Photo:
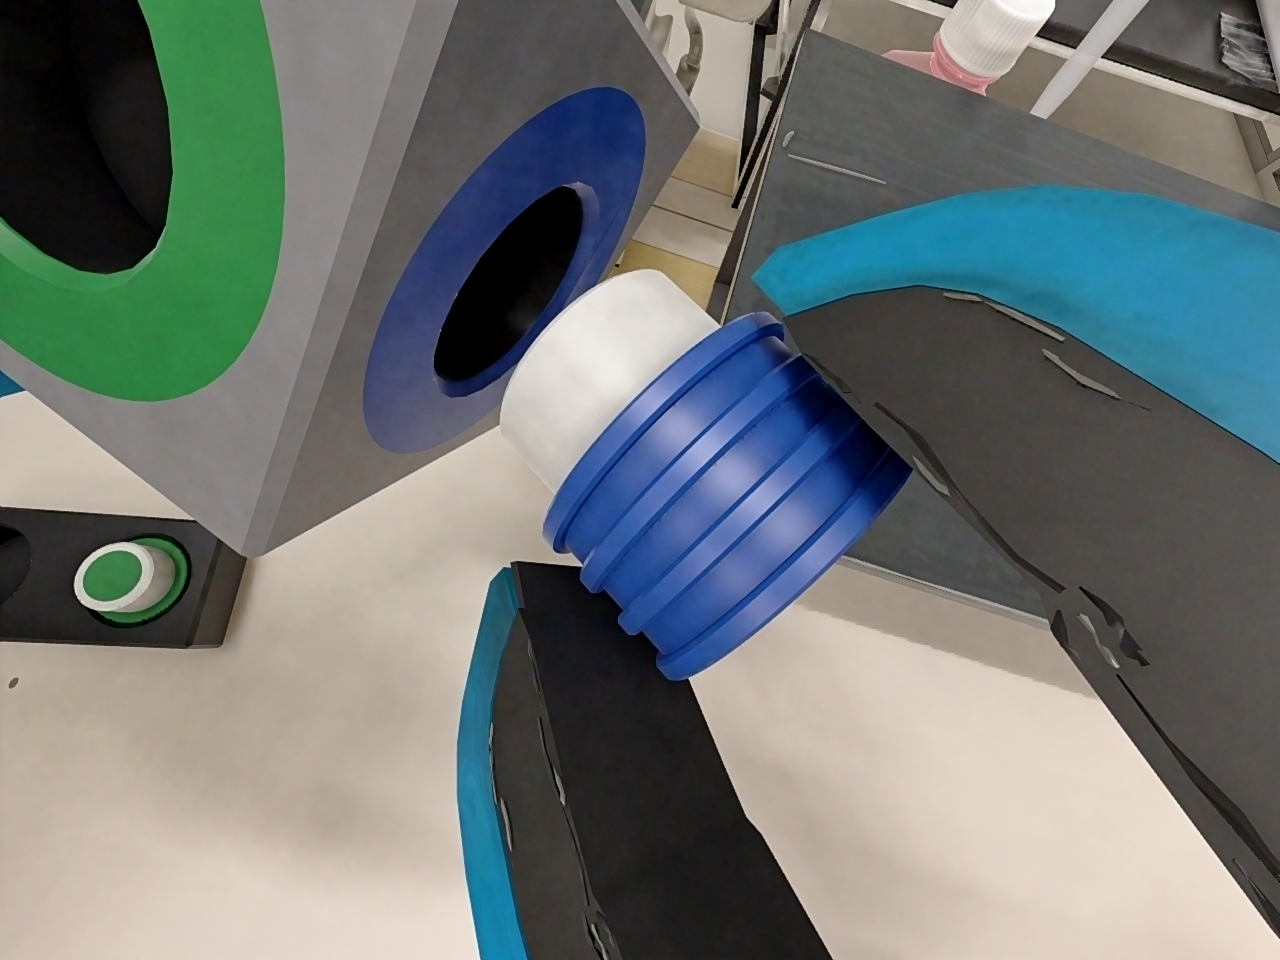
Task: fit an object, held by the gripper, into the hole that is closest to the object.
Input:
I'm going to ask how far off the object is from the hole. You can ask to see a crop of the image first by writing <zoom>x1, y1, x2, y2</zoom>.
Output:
<zoom>330, 40, 930, 640</zoom>
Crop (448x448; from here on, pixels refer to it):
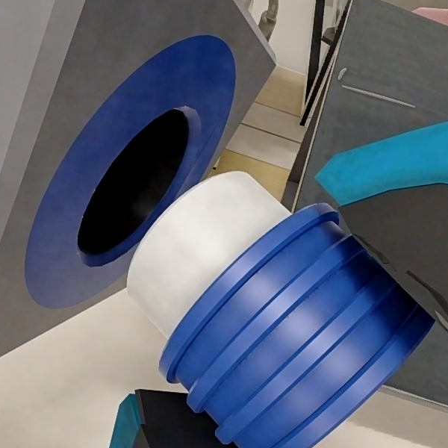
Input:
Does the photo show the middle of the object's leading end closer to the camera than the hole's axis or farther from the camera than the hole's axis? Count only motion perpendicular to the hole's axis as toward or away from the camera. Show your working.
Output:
Leading end at (191, 240), hole at (143, 194)
Gap along the axis ≈ 13.6 mm
Pushed straight in, it lands at (136, 196)
Its miss has a component of 5.5 px closer to the camera
Scale that way ≈ 1.94 px/mm
Offset = 5.5 / 1.94 = 2.8 mm
Answer: closer
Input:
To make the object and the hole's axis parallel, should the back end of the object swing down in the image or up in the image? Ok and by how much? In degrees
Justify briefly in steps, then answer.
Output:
Leading end at (191, 240)
30 mm back along its center line: (303, 353)
If it were straight, that would be at (312, 338)
The difference has a component of 16.4 px down in the image
At about 5.38 px/mm, that's 16.4 / 5.38 = 3.0 mm
Its back end leans asin(3.0 / 30) = 6° that way, so its leading end points up in the image
Answer: 6 degrees up
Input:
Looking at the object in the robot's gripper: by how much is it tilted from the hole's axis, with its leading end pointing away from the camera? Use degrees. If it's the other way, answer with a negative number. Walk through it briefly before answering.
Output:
If it were straight, the object would be seen about 79° from end-on
It's seen about 67° from end-on
Its back end leans 79 - 67 = 12° closer to the camera, so its leading end points farther from the camera
Answer: +12
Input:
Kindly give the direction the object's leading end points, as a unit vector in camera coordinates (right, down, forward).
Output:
[-0.68, -0.71, 0.17]
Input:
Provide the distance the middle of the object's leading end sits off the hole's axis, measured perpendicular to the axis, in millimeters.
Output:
3.0
